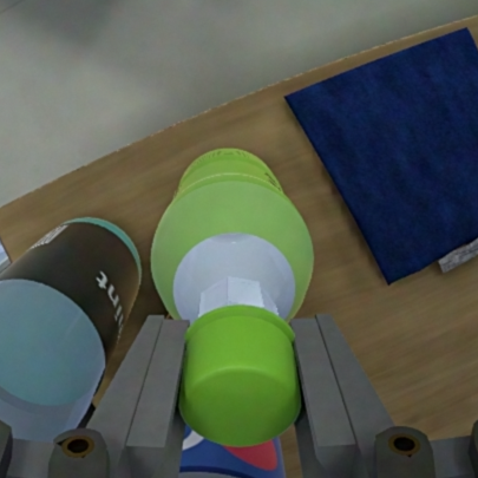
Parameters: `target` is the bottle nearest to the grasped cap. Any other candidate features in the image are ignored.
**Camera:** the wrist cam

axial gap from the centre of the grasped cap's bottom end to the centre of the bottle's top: 7.8 mm
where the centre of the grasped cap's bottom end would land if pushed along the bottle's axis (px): (238, 340)
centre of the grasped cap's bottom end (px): (239, 353)
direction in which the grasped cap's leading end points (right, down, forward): [0.02, -0.43, 0.90]

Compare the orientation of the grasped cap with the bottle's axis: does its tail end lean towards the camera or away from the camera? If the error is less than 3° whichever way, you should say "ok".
away

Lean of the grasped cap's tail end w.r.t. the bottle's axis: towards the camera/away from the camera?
away
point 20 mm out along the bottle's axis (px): (239, 379)
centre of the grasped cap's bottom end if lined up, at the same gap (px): (238, 355)
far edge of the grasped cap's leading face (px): (242, 396)
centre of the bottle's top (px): (237, 341)
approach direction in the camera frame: [0.00, -0.30, 0.96]
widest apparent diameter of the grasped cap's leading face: 117 px
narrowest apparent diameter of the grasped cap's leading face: 91 px
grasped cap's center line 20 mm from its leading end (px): (240, 404)
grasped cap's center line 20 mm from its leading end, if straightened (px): (242, 395)
